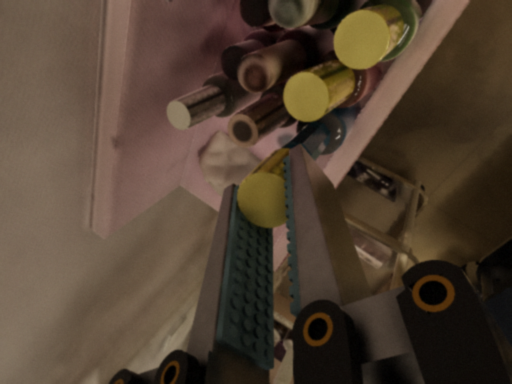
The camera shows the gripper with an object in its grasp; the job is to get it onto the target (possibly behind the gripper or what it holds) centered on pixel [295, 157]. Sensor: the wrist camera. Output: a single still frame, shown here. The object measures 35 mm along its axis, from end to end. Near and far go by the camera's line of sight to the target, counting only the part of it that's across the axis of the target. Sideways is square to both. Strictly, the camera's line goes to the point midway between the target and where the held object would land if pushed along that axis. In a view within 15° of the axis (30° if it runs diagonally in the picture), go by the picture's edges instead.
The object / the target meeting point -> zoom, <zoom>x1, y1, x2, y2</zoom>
<zoom>180, 80, 340, 240</zoom>
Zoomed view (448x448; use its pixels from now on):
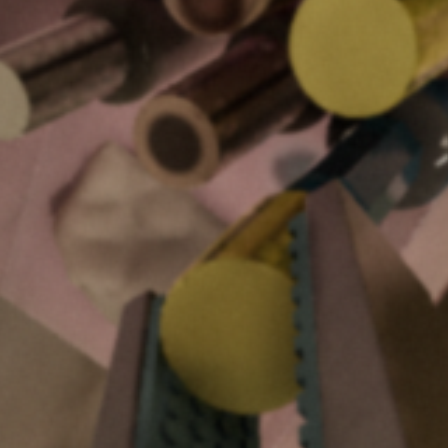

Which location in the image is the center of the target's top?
(323, 216)

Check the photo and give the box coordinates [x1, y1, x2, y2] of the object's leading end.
[231, 190, 365, 321]

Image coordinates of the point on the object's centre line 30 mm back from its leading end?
(249, 324)

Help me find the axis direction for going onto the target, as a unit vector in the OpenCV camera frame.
[0.45, -0.46, 0.76]

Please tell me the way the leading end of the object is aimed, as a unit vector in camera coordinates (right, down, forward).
[0.28, -0.33, 0.90]

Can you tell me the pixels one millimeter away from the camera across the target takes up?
5.1

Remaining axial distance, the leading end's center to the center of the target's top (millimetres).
17.2 mm

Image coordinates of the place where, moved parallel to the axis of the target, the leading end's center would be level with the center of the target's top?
(336, 214)

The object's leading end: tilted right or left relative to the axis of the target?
left

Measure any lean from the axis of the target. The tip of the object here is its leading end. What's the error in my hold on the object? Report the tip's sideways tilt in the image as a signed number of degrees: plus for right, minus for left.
-2°

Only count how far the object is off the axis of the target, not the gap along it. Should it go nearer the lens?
No

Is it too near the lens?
Yes

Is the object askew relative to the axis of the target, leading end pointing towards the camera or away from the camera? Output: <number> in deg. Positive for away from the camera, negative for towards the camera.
14

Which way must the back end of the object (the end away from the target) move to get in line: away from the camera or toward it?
Away from the camera
